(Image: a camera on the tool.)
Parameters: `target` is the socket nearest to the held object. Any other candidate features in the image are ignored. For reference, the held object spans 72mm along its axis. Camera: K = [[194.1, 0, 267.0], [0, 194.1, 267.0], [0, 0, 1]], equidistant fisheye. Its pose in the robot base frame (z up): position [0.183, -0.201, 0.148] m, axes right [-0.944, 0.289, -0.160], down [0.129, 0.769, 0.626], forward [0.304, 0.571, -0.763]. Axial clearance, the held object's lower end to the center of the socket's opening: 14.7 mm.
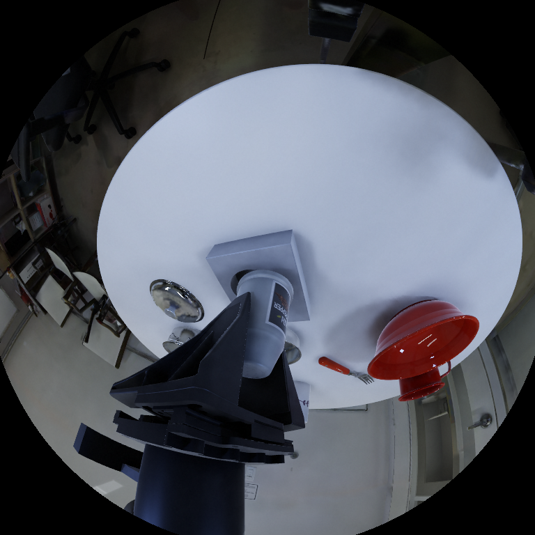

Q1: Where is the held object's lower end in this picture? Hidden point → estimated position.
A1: (265, 290)
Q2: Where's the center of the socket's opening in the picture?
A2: (255, 288)
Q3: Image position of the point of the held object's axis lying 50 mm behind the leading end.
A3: (253, 341)
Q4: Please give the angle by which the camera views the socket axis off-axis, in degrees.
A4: 47°
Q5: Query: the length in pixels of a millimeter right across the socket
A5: 1.1
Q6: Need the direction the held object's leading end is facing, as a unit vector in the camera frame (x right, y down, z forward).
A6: [0.14, -0.58, 0.80]
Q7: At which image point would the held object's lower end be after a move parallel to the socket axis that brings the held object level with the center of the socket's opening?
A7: (268, 279)
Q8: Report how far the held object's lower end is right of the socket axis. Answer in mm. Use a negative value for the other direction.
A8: +9
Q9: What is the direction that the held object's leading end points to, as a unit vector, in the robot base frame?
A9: [0.04, 0.06, -1.00]
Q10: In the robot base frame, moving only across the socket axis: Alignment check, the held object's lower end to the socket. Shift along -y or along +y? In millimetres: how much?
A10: +y, 10 mm
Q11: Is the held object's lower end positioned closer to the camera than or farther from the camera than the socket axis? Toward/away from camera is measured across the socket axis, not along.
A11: Closer
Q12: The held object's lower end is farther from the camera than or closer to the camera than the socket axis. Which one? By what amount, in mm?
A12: Closer, 16 mm
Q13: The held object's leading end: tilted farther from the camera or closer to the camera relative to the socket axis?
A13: Farther
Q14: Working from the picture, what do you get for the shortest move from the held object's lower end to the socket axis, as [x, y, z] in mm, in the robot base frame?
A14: [16.0, 9.8, 0.0]
